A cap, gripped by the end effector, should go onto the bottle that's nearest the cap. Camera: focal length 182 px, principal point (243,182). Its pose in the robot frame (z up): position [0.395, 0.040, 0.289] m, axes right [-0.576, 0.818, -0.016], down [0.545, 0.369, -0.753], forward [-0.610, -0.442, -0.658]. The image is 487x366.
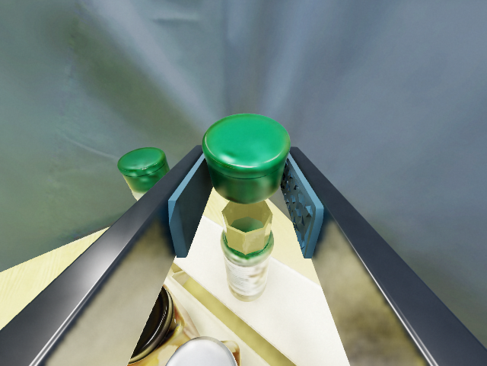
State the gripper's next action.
Swing the cap's upper end 10.8 deg away from the viewer, pivoting on its leading end. Shift the cap 4 mm toward the viewer. Then slide it straight on.

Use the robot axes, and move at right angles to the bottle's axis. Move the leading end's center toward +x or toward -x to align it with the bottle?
+x

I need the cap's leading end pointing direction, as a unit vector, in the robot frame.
[-0.15, -0.11, -0.98]

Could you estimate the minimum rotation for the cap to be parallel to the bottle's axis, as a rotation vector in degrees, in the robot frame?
[6, -9, 0]

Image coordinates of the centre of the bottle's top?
(246,212)

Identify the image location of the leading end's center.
(246,174)

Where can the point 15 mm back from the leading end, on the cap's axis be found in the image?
(246,151)

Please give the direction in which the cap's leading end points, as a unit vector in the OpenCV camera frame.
[0.02, 0.62, 0.79]

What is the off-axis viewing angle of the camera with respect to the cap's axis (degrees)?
40.7

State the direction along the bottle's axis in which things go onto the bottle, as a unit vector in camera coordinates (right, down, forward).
[0.02, 0.75, 0.66]

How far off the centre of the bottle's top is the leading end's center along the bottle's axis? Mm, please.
24 mm

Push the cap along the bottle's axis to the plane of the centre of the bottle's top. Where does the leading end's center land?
(246,207)

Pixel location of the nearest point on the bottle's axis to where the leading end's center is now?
(246,179)
